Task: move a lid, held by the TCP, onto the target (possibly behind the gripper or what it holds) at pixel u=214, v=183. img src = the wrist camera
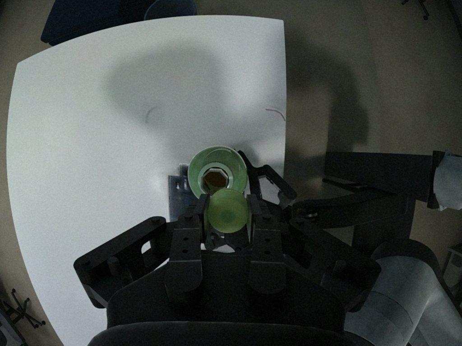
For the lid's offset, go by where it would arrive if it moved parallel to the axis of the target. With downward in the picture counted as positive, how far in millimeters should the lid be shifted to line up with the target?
-15.1 mm

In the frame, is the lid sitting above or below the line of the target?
Below

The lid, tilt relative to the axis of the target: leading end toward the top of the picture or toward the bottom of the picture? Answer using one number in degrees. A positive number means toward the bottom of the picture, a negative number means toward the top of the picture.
-10.2

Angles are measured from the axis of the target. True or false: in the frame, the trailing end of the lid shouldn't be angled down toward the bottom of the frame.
True

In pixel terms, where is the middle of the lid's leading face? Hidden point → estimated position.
x=228, y=205

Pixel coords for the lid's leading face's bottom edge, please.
x=228, y=221

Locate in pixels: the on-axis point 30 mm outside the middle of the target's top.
x=211, y=190

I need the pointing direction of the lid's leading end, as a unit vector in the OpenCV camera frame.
[0.00, -0.28, 0.96]

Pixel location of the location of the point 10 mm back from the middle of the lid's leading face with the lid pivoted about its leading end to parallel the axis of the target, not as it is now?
x=228, y=209

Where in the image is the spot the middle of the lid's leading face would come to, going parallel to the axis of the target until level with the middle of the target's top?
x=228, y=201

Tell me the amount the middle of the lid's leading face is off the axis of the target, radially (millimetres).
19.1
